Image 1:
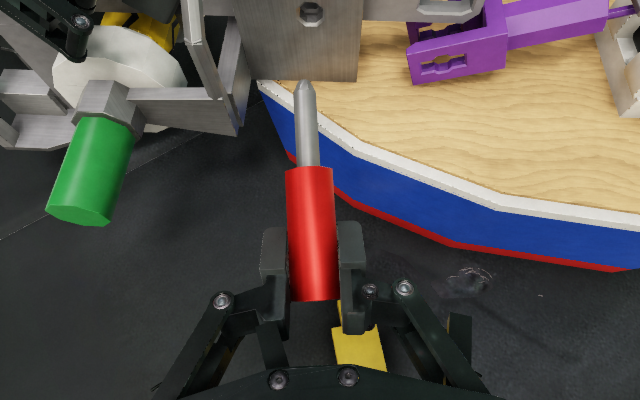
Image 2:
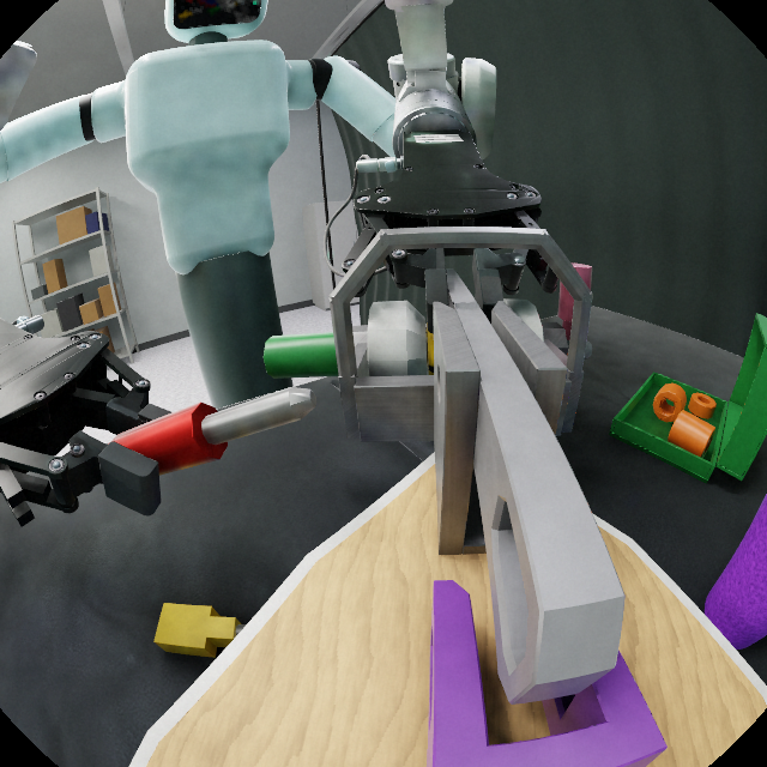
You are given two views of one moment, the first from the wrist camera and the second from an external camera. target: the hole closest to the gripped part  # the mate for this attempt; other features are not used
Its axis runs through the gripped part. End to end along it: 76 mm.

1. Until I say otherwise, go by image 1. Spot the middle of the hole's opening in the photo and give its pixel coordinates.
[310, 14]

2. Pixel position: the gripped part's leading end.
[304, 81]

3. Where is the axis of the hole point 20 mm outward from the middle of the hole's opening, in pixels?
[306, 53]

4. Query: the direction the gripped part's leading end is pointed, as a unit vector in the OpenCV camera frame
[-0.06, -0.98, 0.17]

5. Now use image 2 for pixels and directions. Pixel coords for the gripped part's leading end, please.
[313, 397]

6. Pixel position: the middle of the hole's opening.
[439, 387]

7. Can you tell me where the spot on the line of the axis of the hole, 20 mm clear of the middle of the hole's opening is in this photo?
[355, 389]

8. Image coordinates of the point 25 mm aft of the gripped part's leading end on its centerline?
[233, 423]

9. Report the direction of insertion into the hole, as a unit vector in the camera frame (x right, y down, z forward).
[0.99, -0.03, -0.12]

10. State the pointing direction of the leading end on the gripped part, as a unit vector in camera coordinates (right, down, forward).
[0.95, -0.29, -0.12]

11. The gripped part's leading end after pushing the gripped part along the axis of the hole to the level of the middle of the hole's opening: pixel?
[439, 395]

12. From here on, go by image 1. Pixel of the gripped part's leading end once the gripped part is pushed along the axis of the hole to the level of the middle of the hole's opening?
[310, 19]

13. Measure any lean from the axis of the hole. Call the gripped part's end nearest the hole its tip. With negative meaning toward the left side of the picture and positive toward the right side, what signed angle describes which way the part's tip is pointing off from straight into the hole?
-8°

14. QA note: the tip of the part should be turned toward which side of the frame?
Right

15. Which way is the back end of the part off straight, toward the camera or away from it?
Away from the camera, by 13°.

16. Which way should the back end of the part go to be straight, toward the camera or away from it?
Toward the camera, by 13°.

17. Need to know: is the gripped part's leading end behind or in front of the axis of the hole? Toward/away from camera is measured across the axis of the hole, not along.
Behind

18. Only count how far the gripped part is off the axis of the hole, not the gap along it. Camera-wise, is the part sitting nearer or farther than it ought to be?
farther

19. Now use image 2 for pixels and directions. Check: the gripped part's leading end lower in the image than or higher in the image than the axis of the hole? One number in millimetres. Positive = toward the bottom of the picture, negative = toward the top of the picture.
1.8

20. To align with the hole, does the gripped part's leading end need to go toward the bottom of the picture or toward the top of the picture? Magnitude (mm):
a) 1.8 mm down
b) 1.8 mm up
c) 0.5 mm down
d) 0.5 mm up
b
